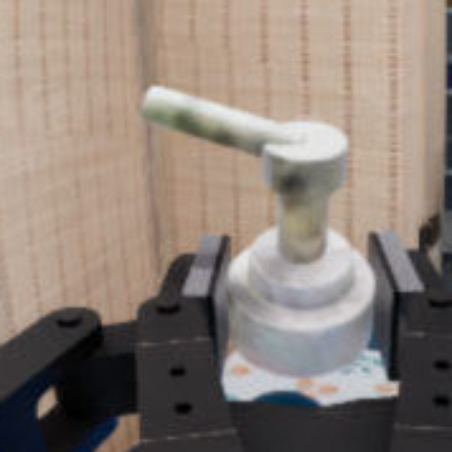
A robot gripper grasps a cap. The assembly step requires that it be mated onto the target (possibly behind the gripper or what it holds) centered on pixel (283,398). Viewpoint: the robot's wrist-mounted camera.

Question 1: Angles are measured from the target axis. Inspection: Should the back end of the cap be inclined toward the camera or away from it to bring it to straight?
The back end should be inclined 20° away from the camera.
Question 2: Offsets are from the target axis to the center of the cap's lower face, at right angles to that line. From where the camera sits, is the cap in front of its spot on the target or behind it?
behind
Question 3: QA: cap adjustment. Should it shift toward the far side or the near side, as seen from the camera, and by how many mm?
Near side, 2.5 mm
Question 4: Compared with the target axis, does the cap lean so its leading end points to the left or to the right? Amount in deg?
Left, 1°
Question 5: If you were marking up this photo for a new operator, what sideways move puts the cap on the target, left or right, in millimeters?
Left, 4.3 mm
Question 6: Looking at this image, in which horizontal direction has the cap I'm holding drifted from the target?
To the right.
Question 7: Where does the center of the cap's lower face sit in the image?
(299, 327)
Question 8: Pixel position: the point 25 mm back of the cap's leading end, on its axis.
(302, 248)
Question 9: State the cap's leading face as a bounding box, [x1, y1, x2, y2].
[227, 281, 371, 380]
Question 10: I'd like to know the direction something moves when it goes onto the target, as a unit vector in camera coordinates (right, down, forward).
[-0.01, 0.99, 0.15]
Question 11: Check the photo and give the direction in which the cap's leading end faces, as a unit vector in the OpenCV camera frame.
[-0.03, 0.88, 0.48]
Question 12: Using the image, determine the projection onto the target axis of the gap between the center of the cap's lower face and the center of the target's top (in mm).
19.4 mm
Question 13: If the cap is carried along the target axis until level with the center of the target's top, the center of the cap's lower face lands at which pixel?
(299, 393)
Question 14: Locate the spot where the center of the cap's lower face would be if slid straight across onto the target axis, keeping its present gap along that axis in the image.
(282, 331)
